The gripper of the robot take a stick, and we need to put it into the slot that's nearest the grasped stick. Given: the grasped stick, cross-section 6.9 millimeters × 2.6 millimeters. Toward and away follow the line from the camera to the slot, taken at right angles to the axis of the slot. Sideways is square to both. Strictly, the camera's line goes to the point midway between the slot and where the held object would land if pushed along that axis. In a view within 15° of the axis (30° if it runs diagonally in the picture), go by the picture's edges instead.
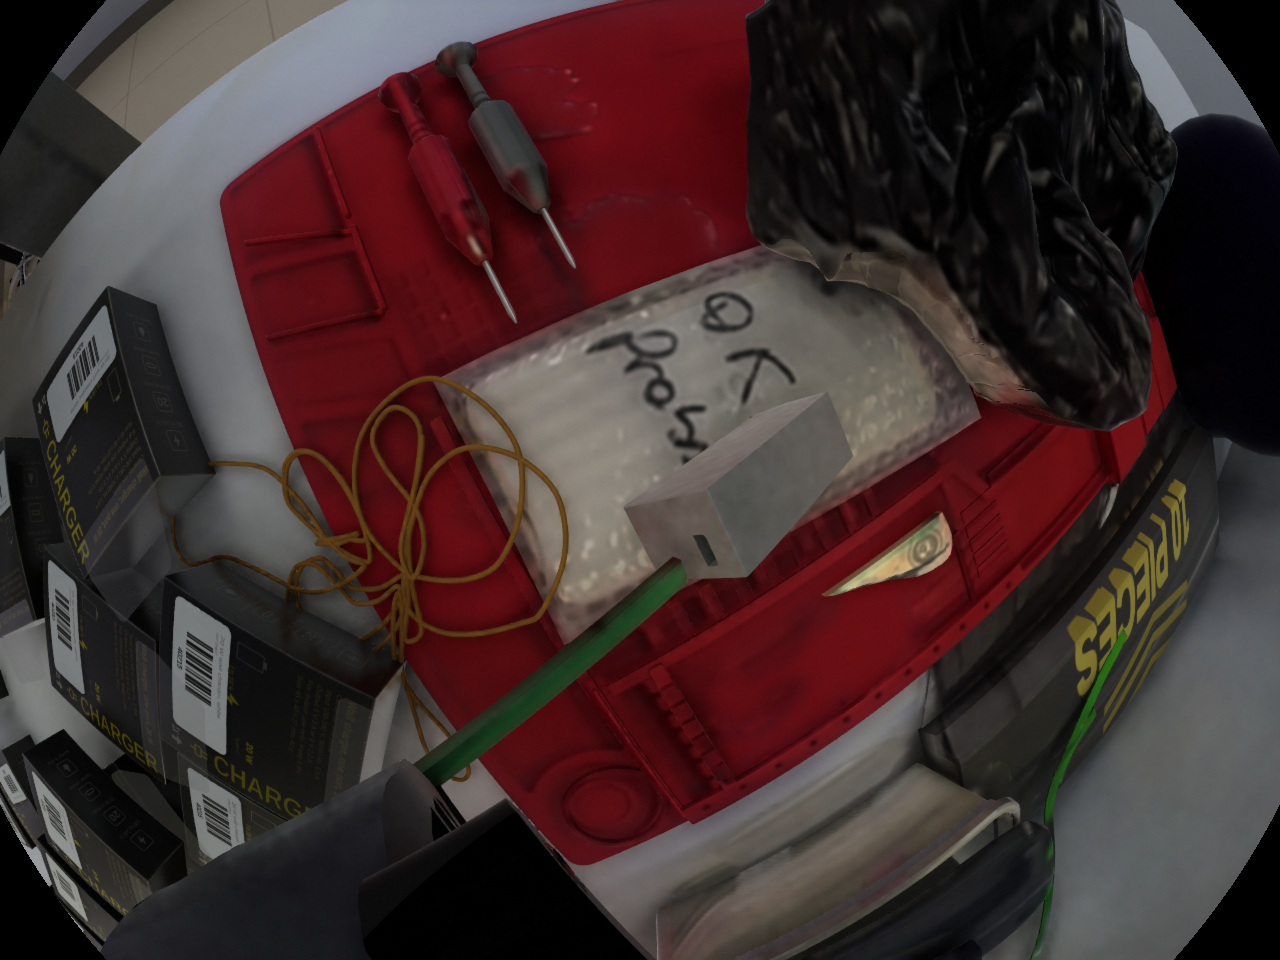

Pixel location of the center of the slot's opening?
[706, 550]

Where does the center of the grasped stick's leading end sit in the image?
[684, 568]

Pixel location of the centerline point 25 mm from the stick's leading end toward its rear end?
[601, 639]

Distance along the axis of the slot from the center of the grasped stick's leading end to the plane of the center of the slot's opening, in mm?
3 mm

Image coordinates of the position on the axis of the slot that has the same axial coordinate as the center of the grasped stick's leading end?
[697, 558]

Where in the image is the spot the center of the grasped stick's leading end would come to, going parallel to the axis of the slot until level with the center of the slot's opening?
[692, 561]

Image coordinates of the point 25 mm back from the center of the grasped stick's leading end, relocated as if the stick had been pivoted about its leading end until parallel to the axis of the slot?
[601, 640]

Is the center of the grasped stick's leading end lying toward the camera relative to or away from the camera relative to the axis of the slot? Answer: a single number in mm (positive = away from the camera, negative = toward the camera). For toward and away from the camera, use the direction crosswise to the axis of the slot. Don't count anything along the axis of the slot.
+6

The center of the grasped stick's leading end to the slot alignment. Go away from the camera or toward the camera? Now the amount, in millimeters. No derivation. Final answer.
toward, 6 mm

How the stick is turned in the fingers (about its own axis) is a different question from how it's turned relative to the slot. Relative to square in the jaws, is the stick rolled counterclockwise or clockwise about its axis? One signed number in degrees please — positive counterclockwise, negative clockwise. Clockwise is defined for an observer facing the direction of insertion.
-24

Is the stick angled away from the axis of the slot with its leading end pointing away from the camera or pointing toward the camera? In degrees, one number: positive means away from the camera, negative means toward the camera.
+1

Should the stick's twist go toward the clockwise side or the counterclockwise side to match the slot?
counterclockwise

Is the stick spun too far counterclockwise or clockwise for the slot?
Clockwise
